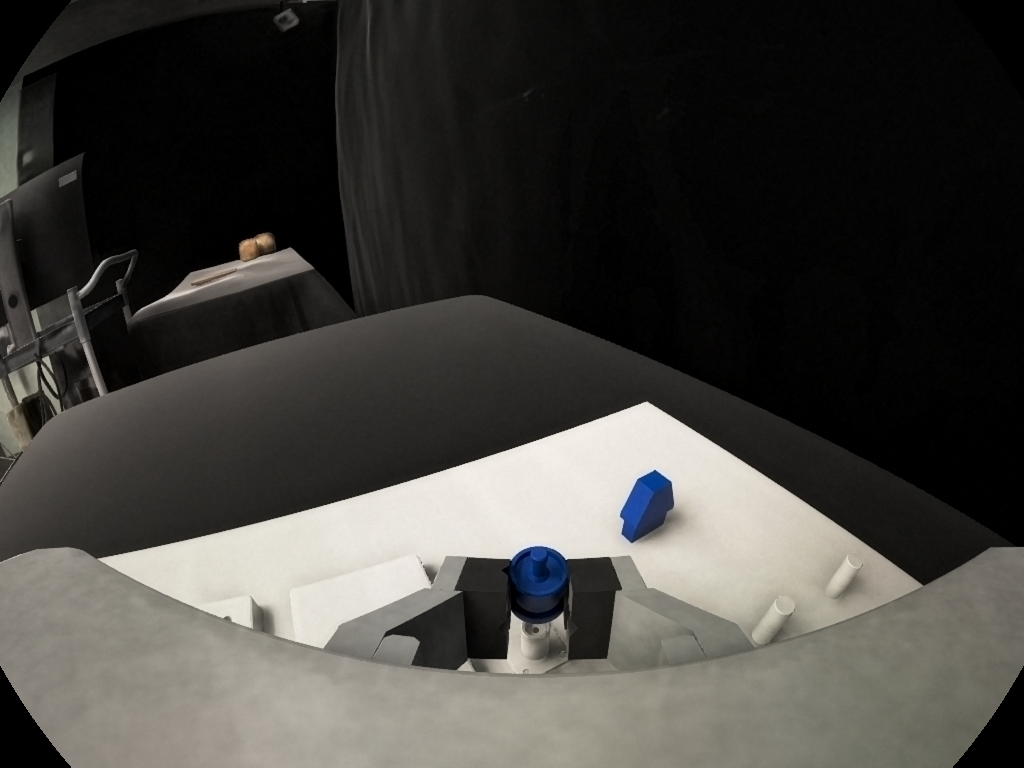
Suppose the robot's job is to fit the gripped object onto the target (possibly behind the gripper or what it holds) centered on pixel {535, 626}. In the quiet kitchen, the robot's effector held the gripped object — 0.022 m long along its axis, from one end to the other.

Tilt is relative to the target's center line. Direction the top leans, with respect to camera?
Toward the camera.

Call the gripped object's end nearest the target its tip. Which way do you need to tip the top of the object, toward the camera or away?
away

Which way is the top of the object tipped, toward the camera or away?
toward

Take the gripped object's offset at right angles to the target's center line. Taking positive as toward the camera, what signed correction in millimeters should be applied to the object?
-1.7 mm

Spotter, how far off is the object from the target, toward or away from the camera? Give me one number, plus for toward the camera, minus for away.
+1.7 mm

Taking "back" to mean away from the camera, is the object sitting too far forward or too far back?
too far forward
